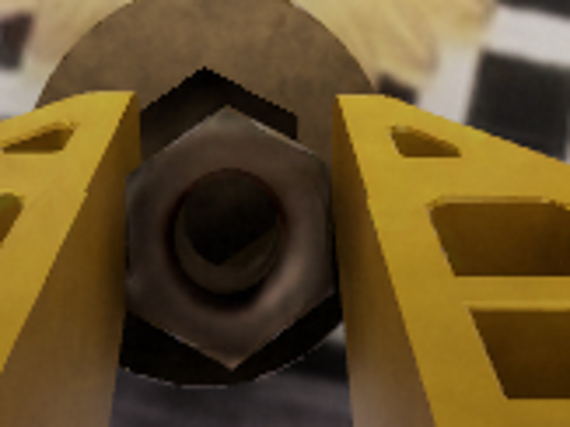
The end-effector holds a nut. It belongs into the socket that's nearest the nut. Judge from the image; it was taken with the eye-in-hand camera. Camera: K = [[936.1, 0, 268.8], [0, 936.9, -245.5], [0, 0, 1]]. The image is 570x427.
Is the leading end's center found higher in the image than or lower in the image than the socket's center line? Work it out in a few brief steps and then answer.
Leading end at (230, 215), socket at (207, 178)
Gap along the axis ≈ 2.4 mm
Pushed straight in, it lands at (230, 209)
Its miss has a component of 30.9 px toward the bottom of the picture
Scale that way ≈ 10.3 px/mm
Offset = 30.9 / 10.3 = 3.0 mm
Final answer: Lower

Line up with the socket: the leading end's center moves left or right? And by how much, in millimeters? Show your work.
Leading end at (230, 215), socket at (207, 178)
Gap along the axis ≈ 2.4 mm
Pushed straight in, it lands at (230, 209)
Its miss has a component of 23.9 px right
Scale that way ≈ 9.57 px/mm
Offset = 23.9 / 9.57 = 2.5 mm
Final answer: 2.5 mm left

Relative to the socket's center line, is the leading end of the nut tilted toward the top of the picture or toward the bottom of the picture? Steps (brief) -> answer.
Leading end at (230, 215)
10 mm back along its center line: (228, 230)
If it were straight, that would be at (228, 244)
The difference has a component of 14.0 px toward the top of the picture
At about 11.88 px/mm, that's 14.0 / 11.88 = 1.2 mm
Its tail end leans asin(1.2 / 10) = 7° that way, so its leading end points toward the bottom of the picture
Final answer: Down

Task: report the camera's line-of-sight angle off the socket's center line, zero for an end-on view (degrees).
12

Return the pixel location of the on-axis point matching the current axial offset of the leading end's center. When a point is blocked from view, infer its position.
(206, 183)
